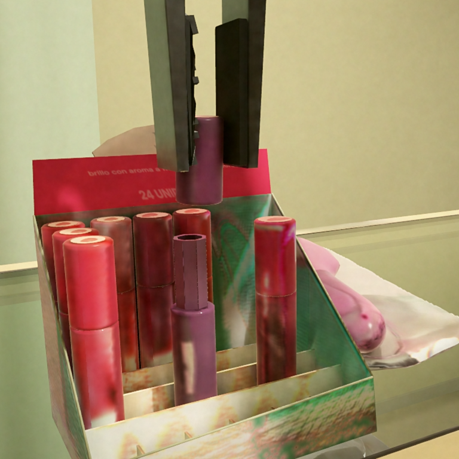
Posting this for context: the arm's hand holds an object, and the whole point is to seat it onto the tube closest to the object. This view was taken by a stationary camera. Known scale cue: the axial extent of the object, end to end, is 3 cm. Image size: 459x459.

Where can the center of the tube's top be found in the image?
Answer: (189, 237)

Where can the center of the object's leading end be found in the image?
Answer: (199, 201)

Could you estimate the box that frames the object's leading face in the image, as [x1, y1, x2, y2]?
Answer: [175, 196, 222, 205]

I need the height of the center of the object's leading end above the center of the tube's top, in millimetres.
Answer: 14 mm

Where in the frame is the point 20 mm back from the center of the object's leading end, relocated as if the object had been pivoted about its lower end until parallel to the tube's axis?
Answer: (197, 145)

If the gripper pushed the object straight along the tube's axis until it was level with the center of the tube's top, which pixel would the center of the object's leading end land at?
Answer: (200, 239)

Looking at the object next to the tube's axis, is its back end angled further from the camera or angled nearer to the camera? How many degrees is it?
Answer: Nearer, 4 degrees

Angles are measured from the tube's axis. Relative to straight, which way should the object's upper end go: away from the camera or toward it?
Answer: Its upper end should go away from the camera.

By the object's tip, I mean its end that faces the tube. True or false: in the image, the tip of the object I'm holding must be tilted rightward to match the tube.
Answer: True

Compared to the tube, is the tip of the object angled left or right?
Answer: Left.

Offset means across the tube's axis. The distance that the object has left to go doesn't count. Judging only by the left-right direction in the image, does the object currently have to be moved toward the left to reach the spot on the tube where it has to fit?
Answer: Yes

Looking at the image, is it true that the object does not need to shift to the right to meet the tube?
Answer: Yes
